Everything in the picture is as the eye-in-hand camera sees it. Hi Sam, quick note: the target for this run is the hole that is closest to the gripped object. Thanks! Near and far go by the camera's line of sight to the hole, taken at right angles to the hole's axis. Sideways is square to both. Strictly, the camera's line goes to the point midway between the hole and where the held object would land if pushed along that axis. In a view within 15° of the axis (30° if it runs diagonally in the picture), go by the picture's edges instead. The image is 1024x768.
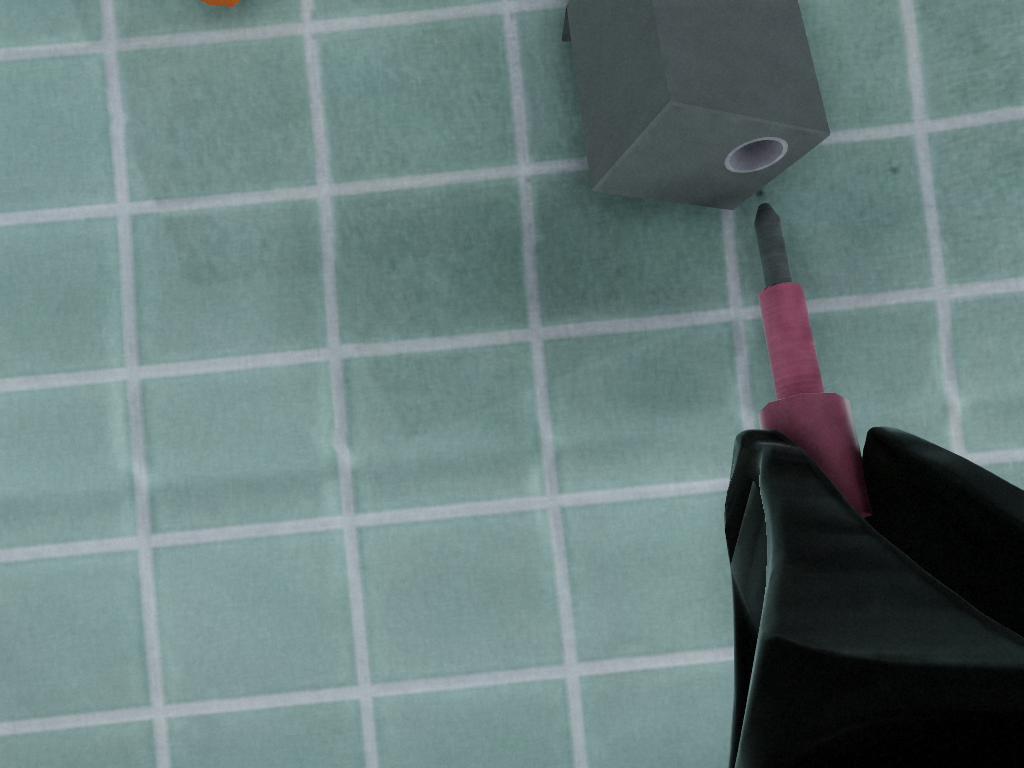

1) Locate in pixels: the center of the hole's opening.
[755, 155]
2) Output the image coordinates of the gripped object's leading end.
[763, 205]
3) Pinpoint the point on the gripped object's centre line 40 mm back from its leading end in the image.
[800, 395]
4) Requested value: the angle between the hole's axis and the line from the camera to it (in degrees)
61°
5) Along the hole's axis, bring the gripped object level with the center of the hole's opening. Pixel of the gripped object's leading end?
[758, 180]
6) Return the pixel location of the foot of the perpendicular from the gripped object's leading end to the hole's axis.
[761, 181]
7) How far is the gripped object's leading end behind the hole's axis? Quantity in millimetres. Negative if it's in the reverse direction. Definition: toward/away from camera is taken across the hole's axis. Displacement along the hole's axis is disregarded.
10.0
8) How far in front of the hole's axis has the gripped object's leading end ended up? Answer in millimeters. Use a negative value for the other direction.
-10.0
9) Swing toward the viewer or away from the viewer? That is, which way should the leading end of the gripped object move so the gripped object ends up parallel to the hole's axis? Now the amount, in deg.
Toward, 6°
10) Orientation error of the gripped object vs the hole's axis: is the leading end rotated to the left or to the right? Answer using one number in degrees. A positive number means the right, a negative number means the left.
1
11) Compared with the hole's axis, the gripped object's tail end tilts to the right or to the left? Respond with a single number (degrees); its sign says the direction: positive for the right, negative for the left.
-1
